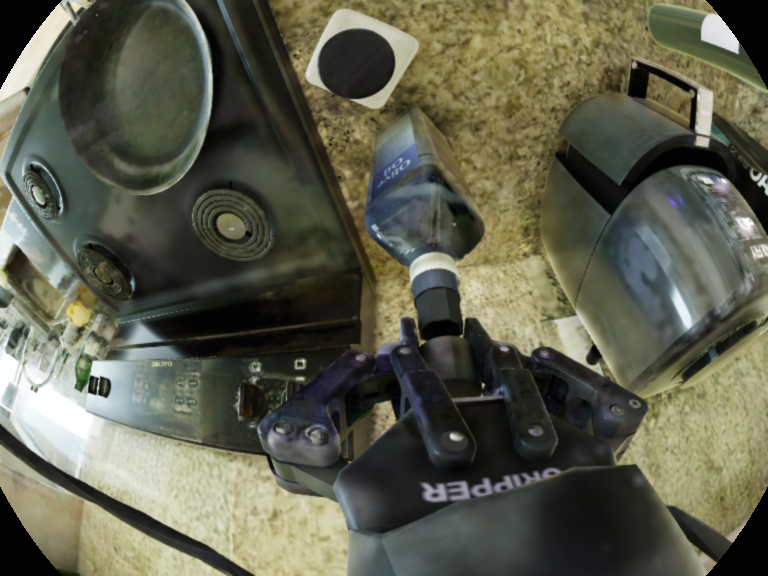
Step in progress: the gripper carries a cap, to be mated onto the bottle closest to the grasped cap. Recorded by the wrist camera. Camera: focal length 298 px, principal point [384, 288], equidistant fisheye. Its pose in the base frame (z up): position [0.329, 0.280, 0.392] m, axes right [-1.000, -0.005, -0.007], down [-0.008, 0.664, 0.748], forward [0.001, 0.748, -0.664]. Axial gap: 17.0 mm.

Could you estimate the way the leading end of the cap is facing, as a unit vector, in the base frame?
[-0.02, 0.19, -0.98]
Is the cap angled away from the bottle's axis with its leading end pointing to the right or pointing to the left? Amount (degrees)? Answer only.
Left, 1°
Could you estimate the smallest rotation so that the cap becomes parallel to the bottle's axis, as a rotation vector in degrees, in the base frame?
[-11, -1, 0]
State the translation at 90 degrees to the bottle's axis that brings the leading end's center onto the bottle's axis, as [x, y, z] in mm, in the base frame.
[-0.5, 2.4, 0.0]
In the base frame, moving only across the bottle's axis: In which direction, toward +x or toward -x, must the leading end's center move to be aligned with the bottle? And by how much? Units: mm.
-x, 0.5 mm
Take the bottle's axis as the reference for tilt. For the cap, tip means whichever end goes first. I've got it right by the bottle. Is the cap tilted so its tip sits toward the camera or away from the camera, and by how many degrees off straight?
Tip away from the camera, 11°
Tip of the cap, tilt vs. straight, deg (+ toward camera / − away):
-11°
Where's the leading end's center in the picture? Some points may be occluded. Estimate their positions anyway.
[444, 356]
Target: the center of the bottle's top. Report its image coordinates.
[441, 331]
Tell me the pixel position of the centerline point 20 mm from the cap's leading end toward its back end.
[448, 388]
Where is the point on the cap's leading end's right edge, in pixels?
[474, 351]
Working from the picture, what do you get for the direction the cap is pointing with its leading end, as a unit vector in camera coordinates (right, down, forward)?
[0.03, -0.61, 0.79]
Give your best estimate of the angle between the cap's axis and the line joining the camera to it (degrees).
52°
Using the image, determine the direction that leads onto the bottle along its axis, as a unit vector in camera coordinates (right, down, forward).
[0.01, -0.75, 0.66]
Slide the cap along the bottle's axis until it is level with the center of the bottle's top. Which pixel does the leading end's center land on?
[441, 329]
